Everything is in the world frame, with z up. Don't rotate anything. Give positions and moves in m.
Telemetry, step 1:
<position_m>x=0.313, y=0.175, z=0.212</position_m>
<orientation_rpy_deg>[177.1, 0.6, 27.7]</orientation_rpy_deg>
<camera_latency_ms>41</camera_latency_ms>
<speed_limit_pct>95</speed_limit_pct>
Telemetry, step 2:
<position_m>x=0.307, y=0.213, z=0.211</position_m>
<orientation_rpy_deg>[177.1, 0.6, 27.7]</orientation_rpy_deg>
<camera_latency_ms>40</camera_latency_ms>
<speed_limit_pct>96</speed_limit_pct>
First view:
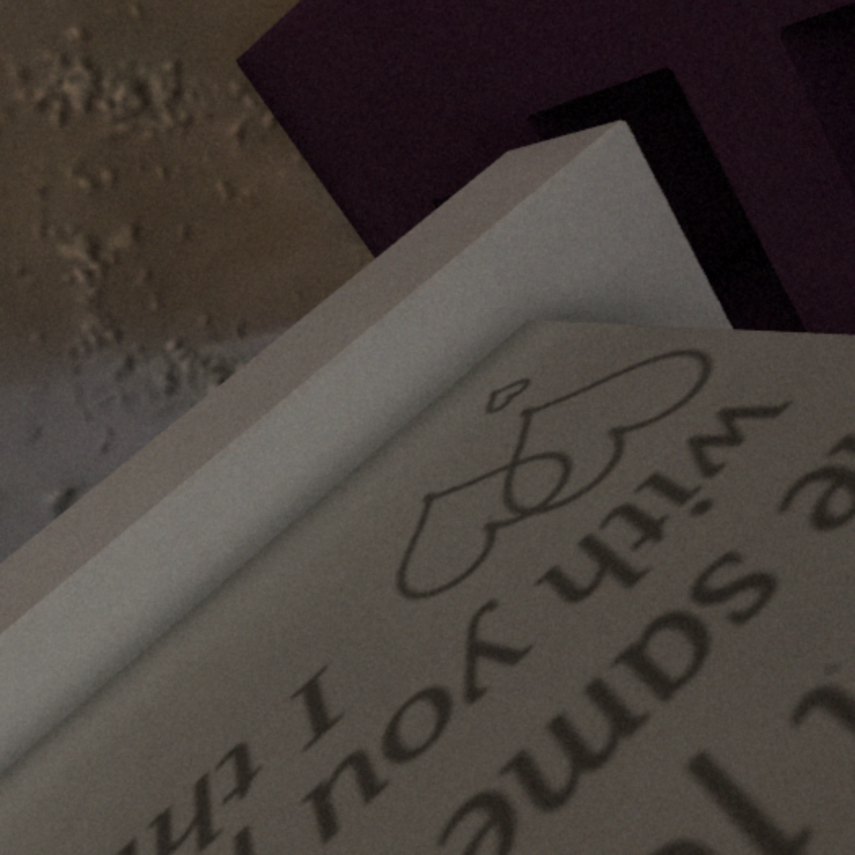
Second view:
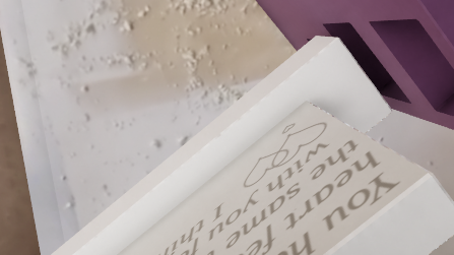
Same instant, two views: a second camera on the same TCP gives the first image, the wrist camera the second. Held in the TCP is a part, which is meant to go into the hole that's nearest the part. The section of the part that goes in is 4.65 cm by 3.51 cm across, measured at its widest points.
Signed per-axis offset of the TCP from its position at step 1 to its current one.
x=-0.006, y=0.038, z=-0.001
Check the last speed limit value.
96%
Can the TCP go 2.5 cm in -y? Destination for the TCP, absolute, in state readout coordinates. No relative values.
x=0.307, y=0.188, z=0.211
